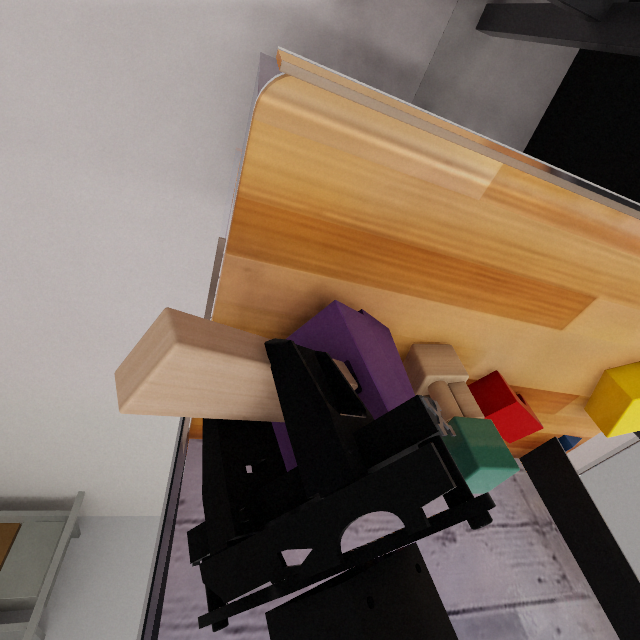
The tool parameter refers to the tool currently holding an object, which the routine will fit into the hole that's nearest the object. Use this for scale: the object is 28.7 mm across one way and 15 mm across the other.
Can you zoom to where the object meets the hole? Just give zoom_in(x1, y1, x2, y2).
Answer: zoom_in(130, 220, 410, 500)
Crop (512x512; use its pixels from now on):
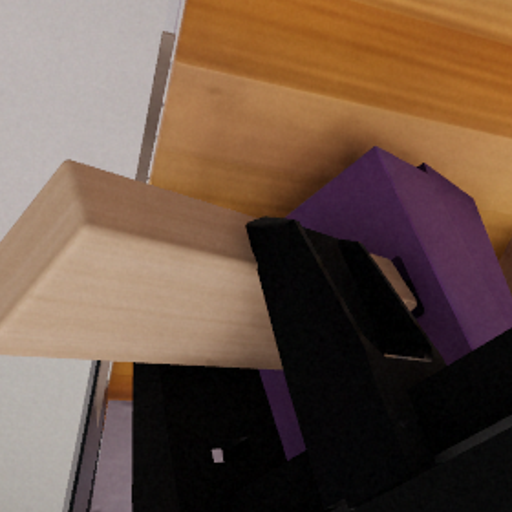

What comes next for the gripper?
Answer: Twist the object 9° clockwise, as seen from its rear end. Shift the object 0.9 mm up in the image. Then slide it straight in.

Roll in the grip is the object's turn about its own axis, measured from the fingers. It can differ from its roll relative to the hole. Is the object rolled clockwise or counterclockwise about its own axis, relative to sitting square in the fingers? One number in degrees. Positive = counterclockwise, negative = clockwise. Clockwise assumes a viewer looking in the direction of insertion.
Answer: 8
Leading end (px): (365, 316)
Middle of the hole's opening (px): (366, 312)
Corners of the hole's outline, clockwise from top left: (314, 313), (399, 254), (426, 312), (334, 370)
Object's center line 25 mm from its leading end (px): (302, 305)
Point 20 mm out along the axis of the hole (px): (317, 304)
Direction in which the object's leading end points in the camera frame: [0.59, 0.26, 0.76]
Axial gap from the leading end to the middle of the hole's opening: 0.6 mm
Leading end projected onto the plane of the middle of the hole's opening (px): (367, 316)
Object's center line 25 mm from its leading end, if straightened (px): (302, 305)
